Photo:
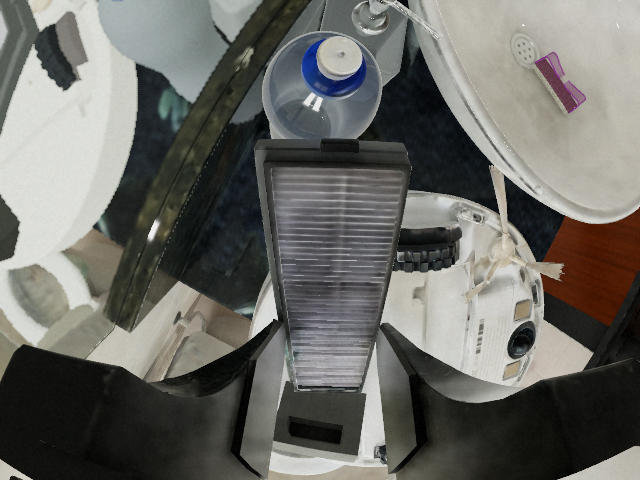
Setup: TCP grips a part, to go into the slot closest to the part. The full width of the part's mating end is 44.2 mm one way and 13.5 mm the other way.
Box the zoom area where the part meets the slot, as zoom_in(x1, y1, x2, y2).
zoom_in(130, 100, 510, 480)
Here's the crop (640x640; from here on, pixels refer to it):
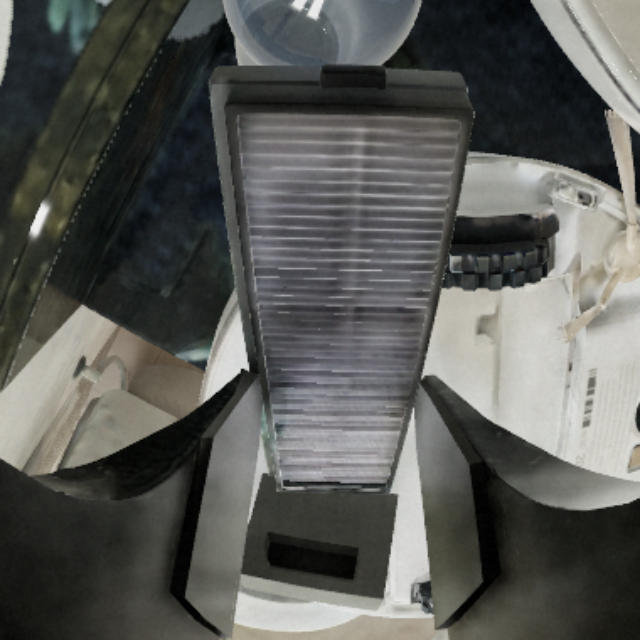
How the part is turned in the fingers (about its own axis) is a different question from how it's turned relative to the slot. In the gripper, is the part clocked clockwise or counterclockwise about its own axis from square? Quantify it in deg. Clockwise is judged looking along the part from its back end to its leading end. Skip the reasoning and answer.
0 degrees
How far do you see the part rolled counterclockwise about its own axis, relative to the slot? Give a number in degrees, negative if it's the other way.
9
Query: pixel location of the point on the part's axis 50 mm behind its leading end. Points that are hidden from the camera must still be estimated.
[330, 408]
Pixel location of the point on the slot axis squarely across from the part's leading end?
[301, 485]
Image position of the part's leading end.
[328, 479]
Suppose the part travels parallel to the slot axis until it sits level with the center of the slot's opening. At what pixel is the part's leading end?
[328, 551]
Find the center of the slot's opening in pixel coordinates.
[309, 556]
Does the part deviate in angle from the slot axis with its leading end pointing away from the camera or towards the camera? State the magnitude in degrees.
Towards, 1 degree
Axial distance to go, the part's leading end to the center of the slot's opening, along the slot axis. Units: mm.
Can't tell exactly from this far: roughly 89 to 120 mm. A closer look would help.
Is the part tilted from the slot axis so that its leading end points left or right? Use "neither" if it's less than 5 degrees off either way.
neither
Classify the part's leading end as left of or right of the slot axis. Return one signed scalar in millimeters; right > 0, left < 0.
9.8
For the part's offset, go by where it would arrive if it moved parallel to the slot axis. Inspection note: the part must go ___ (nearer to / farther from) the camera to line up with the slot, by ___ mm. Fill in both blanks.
Nearer to, 2.3 mm
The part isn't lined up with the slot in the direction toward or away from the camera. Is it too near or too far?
Too far
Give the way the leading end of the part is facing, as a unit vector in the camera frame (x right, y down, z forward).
[0.00, 0.76, 0.65]
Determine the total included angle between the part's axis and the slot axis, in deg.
2 degrees
